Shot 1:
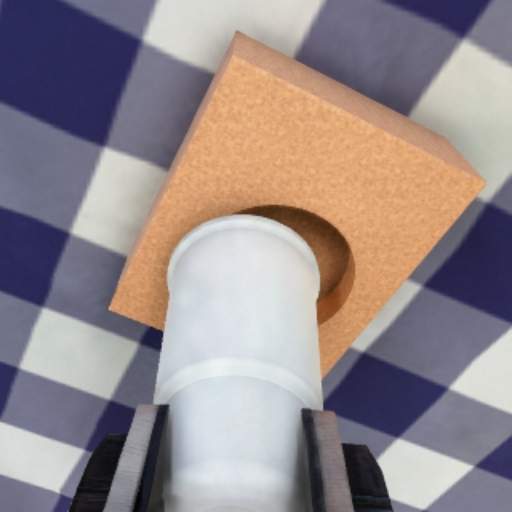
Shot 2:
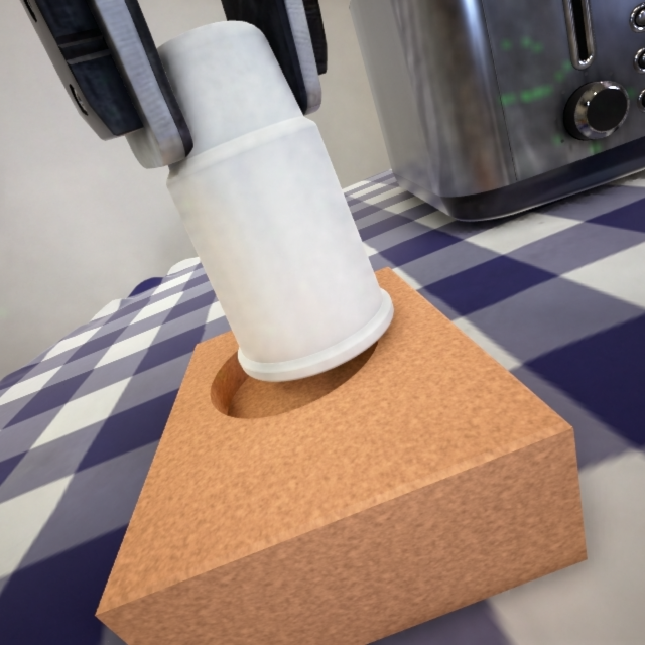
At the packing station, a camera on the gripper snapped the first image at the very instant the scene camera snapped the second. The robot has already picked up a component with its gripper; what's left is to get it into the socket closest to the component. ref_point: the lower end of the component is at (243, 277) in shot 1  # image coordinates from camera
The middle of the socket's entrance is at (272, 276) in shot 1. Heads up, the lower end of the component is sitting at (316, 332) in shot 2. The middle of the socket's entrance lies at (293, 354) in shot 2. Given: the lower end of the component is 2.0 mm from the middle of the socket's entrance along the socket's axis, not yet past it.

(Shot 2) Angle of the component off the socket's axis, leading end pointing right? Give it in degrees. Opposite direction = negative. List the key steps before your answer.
Leading end at (316, 332)
50 mm back along its center line: (240, 151)
If it were straight, that would be at (238, 151)
The difference has a component of 1.7 px right
At about 4.33 px/mm, that's 1.7 / 4.33 = 0.4 mm
Its rear end leans asin(0.4 / 50) = 0° that way
=> 0
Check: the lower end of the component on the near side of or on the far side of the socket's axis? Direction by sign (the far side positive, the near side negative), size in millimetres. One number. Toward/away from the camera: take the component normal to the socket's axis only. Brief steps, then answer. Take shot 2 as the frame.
Shot 2: leading end at (316, 332), socket at (293, 354)
Shot 1: leading end at (243, 277), socket at (272, 276)
Let g be the gap along the axis, d the offset away from shot 2's camera, and s the offset to the right in shot 2
s ≈ 8.5 mm
In shot 2 it looks 2.7 mm out along the axis: 0.89 g + 0.45 d - 0.02 s = 2.7
In shot 1 it looks -8.7 mm across the axis (right is positive): -0.43 d - 0.9 s = -8.7
Solving: g = 2.0 mm, d = 2.4 mm
=> 2.4
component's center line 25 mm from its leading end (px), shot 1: (240, 338)
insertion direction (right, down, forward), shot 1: [0.05, -0.47, 0.88]
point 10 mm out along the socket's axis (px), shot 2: (278, 324)
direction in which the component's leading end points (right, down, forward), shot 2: [0.35, 0.85, 0.40]
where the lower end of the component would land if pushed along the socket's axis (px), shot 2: (318, 338)
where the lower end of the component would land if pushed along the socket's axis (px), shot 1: (243, 273)
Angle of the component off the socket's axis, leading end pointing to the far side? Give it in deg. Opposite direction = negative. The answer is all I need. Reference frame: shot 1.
0
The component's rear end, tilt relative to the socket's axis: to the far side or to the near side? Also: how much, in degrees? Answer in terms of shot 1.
0°
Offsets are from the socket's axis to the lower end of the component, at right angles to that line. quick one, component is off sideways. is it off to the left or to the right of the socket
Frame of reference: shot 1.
to the left
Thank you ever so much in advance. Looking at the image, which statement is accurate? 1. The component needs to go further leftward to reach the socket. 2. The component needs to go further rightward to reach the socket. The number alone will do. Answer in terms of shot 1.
2
